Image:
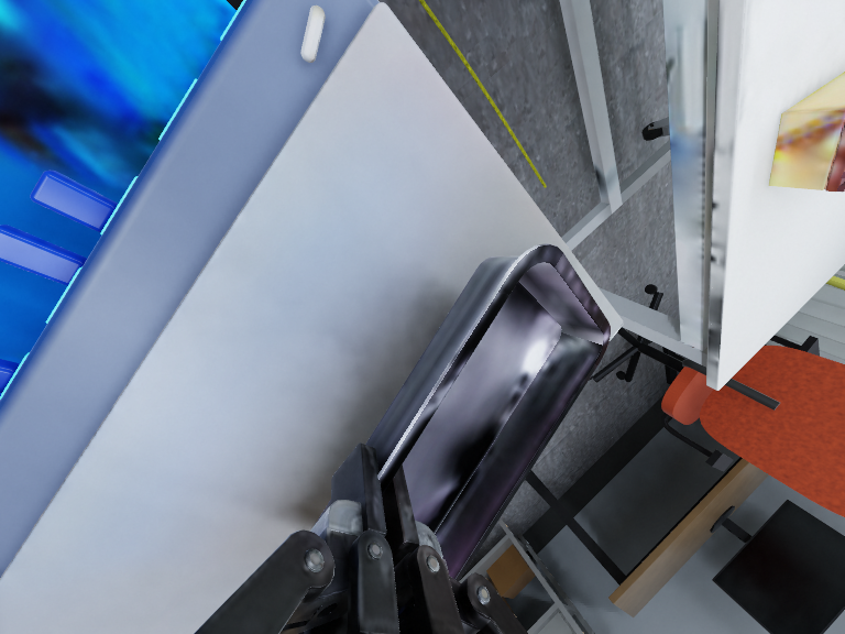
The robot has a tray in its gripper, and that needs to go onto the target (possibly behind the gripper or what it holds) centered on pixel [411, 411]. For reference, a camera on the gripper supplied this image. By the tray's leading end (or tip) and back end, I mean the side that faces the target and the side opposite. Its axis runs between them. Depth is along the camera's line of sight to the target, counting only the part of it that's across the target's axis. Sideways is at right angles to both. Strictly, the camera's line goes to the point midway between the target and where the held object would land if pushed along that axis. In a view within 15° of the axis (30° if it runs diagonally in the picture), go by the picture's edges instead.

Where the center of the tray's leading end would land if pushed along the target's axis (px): (399, 422)
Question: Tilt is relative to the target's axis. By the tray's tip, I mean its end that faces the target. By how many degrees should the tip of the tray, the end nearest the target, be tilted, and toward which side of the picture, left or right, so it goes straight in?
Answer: 8° to the right
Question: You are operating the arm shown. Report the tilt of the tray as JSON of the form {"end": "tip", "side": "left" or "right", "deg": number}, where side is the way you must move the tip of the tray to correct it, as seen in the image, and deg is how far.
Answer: {"end": "tip", "side": "right", "deg": 8}
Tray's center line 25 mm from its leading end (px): (454, 498)
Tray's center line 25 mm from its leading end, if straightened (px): (447, 501)
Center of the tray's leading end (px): (424, 462)
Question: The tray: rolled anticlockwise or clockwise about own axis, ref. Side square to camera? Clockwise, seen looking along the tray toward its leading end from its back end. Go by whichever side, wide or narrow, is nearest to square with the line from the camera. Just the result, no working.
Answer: Anticlockwise
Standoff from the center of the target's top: 33 mm
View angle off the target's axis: 48 degrees
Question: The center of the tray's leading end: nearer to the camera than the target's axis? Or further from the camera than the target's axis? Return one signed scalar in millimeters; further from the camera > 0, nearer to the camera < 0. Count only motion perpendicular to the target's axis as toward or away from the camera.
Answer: 1
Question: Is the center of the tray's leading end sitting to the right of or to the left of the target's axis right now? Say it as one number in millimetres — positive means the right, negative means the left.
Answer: -10
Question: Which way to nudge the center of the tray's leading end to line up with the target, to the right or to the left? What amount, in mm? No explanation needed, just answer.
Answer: Right, 10 mm
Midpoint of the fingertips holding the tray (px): (365, 467)
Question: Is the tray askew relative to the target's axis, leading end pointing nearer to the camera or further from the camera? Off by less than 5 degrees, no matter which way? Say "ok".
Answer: ok
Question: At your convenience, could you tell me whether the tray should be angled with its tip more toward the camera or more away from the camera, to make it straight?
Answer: Away
